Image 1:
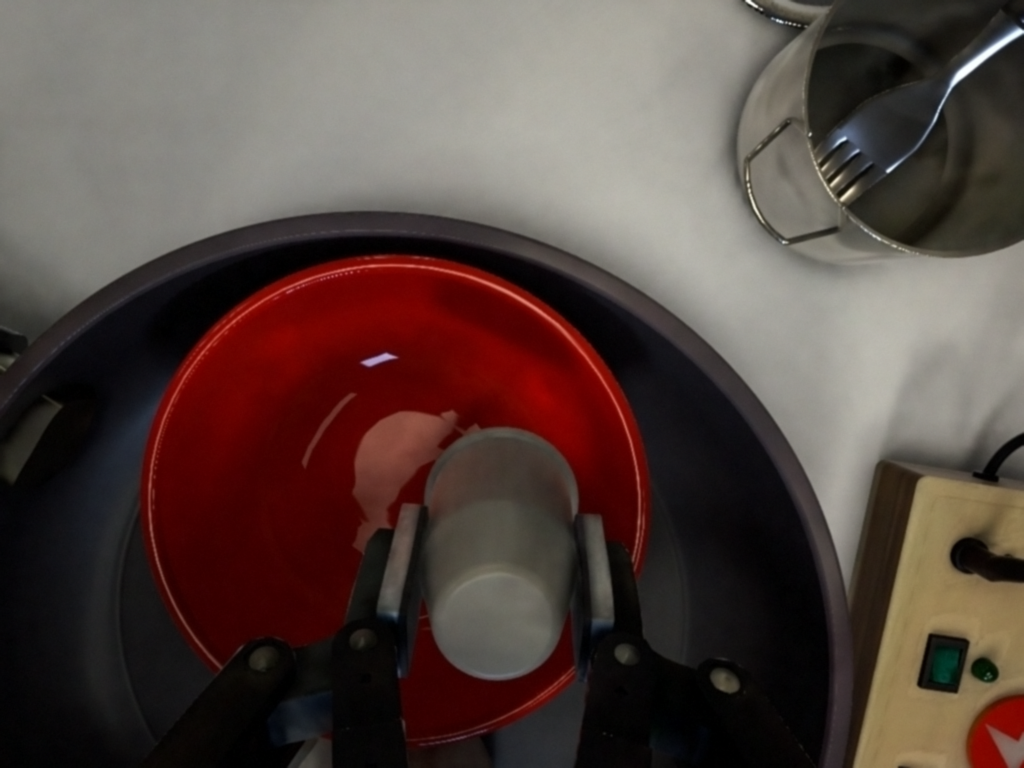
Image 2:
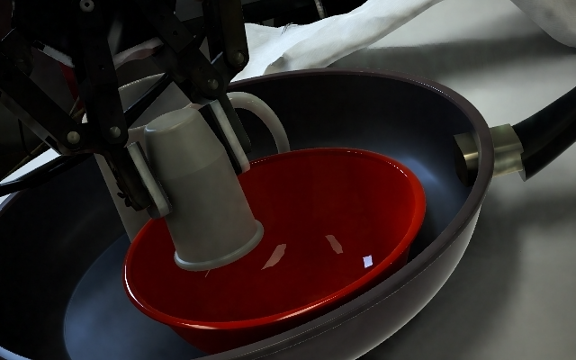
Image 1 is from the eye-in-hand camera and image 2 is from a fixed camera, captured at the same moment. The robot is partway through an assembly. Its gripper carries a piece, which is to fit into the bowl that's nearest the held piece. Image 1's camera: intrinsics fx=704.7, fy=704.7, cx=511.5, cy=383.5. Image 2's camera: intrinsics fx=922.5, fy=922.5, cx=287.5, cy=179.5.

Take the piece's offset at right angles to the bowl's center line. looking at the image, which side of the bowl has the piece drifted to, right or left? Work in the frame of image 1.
right
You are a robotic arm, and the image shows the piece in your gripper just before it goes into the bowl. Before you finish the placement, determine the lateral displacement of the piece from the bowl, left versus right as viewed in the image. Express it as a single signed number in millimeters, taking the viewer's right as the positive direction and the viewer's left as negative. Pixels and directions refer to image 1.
+31 mm
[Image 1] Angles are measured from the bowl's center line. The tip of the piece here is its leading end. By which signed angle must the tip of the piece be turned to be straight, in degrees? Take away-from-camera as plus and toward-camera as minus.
+7°
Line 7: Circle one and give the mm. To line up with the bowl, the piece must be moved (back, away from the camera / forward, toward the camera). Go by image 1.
Back, away from the camera, 15 mm
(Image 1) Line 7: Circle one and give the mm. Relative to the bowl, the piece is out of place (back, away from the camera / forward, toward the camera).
Forward, toward the camera, 15 mm
